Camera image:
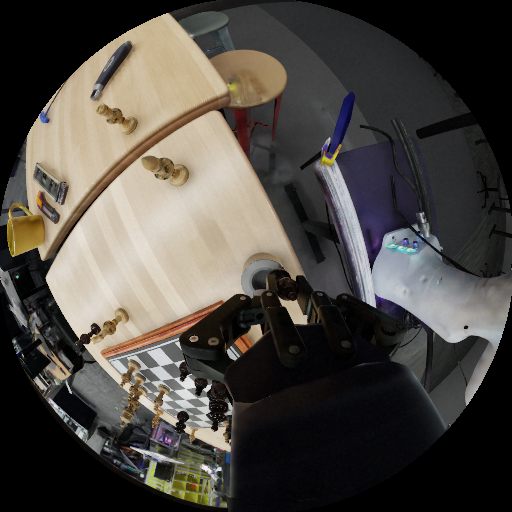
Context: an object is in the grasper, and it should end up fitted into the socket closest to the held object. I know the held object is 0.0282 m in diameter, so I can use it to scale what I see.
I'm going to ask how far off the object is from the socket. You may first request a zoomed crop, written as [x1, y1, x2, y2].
[190, 240, 300, 350]
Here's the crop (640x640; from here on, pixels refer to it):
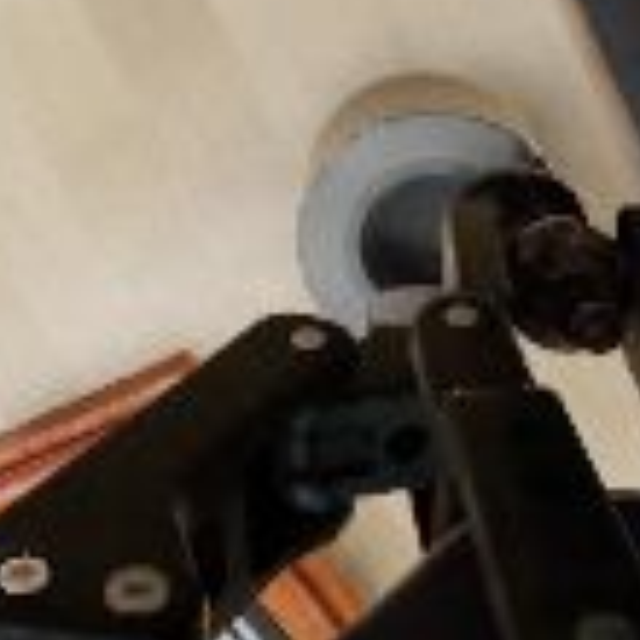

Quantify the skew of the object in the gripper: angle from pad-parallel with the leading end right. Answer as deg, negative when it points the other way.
-3

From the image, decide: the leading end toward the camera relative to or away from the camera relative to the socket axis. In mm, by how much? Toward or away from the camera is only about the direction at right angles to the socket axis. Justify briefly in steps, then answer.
Leading end at (511, 235), socket at (433, 245)
Gap along the axis ≈ 6.2 mm
Pushed straight in, it lands at (506, 223)
Its miss has a component of 1.2 px toward the camera
Scale that way ≈ 4.58 px/mm
Offset = 1.2 / 4.58 = 0.3 mm
Answer: toward, 0.3 mm

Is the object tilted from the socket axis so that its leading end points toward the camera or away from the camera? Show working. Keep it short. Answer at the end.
Leading end at (511, 235)
50 mm back along its center line: (571, 297)
If it were straight, that would be at (556, 358)
The difference has a component of 50.9 px toward the camera
At about 5.78 px/mm, that's 50.9 / 5.78 = 8.8 mm
Its back end leans asin(8.8 / 50) = 10° that way, so its leading end points away from the camera
Answer: away

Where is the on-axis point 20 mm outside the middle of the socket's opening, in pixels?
(441, 287)
